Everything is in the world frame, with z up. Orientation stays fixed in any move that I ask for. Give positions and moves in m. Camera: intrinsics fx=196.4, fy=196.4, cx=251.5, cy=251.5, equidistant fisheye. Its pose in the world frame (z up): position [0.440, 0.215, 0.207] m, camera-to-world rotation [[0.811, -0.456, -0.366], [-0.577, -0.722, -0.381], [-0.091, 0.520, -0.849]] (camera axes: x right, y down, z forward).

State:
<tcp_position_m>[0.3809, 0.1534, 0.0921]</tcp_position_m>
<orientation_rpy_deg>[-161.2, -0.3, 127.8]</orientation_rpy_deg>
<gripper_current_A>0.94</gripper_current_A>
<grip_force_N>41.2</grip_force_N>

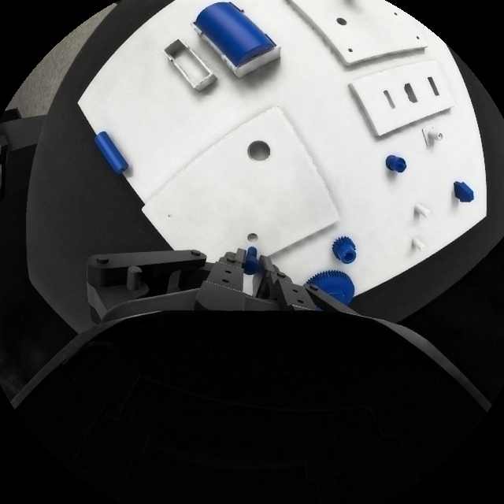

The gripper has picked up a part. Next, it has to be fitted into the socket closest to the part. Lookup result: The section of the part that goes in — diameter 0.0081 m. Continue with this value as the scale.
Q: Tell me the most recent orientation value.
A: [-161.2, -0.3, 127.8]
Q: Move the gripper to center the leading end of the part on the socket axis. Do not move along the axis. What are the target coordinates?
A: [0.3849, 0.1600, 0.0921]
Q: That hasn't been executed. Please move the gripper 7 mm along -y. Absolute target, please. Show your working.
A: Now at [0.3809, 0.1534, 0.0921]
Move by [0.0000, -0.0070, 0.0000]
x: 0.3809 + 0.0000 = 0.3809
y: 0.1534 - 0.0070 = 0.1464
z: 0.0921 + 0.0000 = 0.0921
=> [0.3809, 0.1464, 0.0921]
